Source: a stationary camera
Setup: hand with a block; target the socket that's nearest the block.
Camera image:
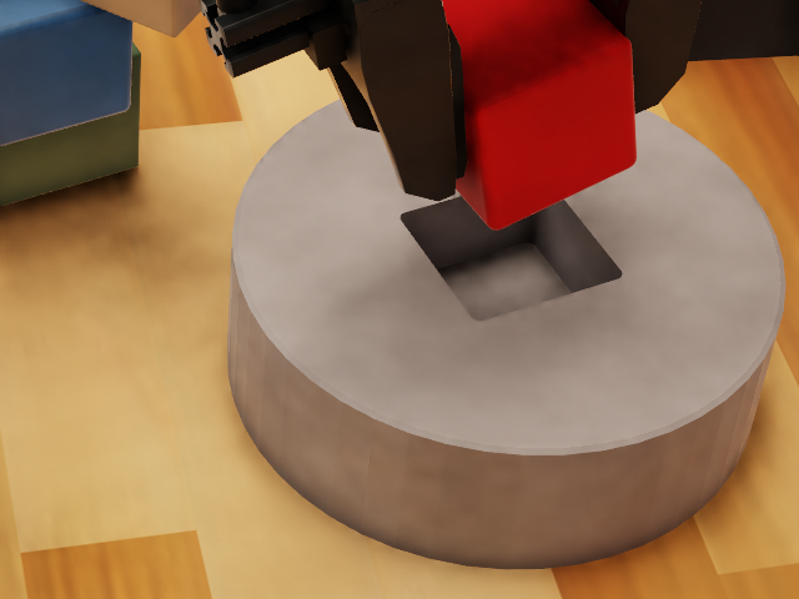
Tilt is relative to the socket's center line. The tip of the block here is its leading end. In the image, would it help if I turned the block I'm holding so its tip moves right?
No
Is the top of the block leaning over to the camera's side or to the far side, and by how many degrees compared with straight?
To the camera's side, 4 degrees.
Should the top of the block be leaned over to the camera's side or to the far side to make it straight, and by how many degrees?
To the far side, 4 degrees.
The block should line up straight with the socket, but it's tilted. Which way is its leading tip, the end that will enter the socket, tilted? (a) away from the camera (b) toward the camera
a
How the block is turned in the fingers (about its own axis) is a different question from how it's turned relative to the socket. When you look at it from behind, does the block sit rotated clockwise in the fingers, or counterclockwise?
counterclockwise
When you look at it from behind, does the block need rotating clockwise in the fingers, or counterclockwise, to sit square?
clockwise
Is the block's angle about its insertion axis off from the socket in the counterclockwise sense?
Yes.
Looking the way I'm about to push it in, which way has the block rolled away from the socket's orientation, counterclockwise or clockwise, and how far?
Counterclockwise, 2°.
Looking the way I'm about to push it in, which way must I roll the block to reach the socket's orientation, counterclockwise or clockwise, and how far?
Clockwise, 2°.
